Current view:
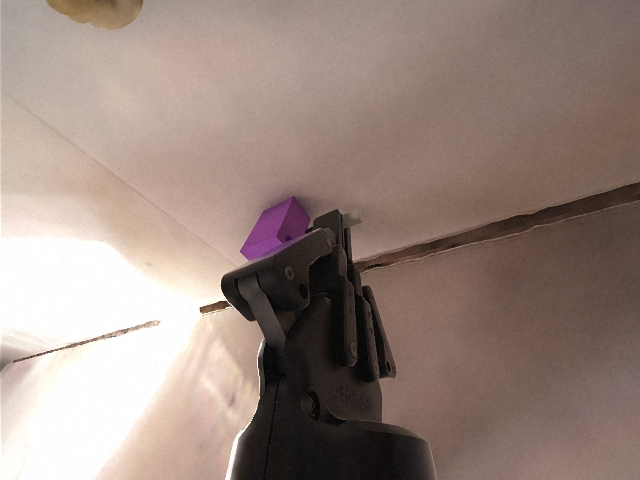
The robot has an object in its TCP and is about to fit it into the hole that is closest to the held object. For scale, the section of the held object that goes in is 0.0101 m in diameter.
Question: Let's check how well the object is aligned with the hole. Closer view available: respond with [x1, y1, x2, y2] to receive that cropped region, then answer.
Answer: [250, 200, 350, 300]
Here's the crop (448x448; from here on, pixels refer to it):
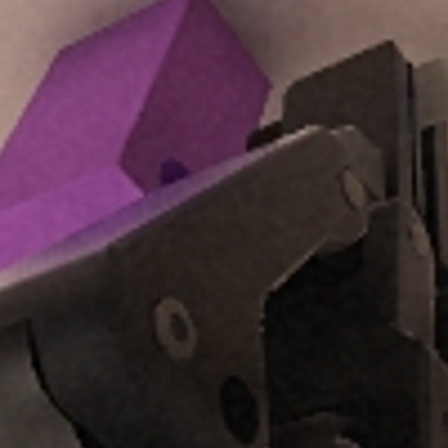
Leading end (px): [261, 157]
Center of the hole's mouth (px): [179, 187]
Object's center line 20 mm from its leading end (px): [358, 118]
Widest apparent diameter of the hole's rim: 61 px
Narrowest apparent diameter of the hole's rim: 33 px
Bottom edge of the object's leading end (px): [271, 183]
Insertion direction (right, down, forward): [-0.84, 0.31, 0.45]
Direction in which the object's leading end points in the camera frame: [-0.84, 0.32, 0.44]
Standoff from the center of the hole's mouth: 16.0 mm
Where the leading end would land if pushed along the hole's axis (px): [189, 185]
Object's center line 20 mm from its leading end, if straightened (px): [358, 119]
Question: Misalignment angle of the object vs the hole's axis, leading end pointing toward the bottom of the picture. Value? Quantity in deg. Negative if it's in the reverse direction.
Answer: 0
